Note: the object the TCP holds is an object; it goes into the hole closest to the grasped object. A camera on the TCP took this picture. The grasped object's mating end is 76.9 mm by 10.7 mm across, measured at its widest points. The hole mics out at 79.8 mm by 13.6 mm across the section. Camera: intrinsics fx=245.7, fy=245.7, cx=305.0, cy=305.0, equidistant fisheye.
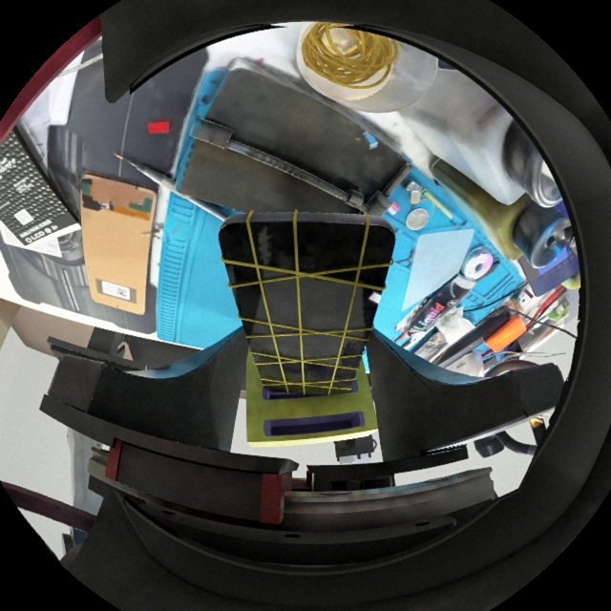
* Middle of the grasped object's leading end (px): (307, 390)
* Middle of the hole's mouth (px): (311, 389)
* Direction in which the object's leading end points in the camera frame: [0.01, 0.68, 0.73]
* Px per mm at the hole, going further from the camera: 1.0

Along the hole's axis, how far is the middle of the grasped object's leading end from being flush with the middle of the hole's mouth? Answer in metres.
Hard to tell from this far: about 0.0000 to 0.0110 m. A closer look would help.
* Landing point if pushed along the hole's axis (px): (306, 391)
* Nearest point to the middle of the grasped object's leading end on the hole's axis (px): (311, 388)
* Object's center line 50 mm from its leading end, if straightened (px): (312, 367)

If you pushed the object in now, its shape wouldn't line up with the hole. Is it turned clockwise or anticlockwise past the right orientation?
It's turned clockwise past it.

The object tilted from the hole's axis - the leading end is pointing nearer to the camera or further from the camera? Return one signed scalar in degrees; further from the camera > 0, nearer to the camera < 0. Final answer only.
-2

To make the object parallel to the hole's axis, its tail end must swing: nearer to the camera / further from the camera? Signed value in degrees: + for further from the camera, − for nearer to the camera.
-2

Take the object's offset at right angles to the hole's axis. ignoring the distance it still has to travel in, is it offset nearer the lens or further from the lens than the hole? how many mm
nearer the lens, 2.7 mm
